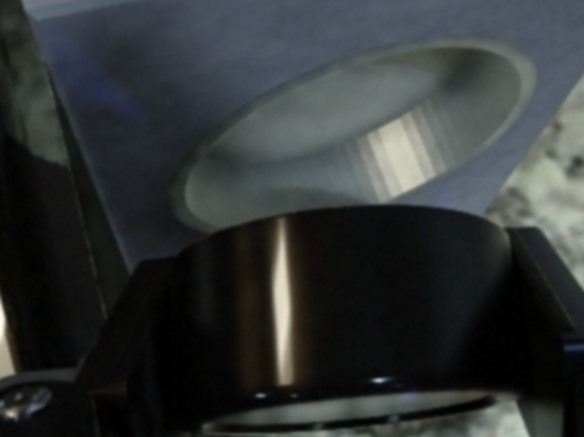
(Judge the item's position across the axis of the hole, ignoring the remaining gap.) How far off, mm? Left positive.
7 mm

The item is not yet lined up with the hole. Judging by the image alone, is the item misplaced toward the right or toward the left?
Toward the left

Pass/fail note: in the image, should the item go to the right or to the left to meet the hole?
To the right

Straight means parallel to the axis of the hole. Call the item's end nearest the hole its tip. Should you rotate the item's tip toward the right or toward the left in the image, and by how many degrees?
Toward the left, 15°
